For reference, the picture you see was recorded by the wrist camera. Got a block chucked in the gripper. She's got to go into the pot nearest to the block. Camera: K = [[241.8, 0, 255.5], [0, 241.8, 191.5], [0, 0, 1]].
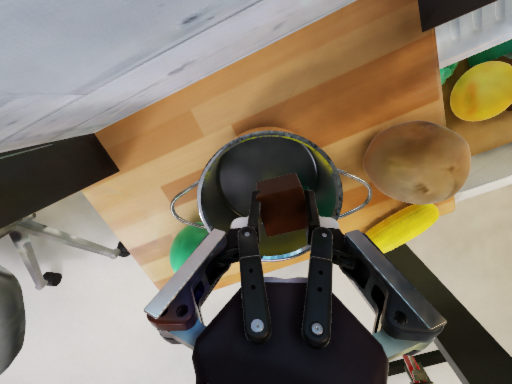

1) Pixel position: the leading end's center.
[280, 194]
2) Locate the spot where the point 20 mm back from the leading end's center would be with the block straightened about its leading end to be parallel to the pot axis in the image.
[282, 205]
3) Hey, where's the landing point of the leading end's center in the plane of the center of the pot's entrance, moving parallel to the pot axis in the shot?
[280, 194]
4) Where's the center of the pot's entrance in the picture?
[269, 204]
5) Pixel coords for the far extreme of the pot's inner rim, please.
[277, 258]
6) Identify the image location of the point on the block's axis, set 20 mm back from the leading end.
[282, 204]
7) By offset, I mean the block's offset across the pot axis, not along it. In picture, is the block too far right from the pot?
Yes
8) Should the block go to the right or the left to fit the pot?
It should go to the left.
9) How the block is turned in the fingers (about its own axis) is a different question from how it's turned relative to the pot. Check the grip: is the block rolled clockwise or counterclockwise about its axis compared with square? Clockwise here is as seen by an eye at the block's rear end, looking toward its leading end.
Counterclockwise
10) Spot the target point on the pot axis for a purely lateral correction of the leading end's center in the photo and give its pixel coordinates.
[269, 204]
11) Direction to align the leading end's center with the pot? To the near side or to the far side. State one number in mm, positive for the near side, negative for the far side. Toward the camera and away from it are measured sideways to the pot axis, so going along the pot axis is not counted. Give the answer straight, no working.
-8.4
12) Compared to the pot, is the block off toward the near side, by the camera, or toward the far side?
Toward the near side, 8.4 mm.
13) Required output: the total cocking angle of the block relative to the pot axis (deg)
1
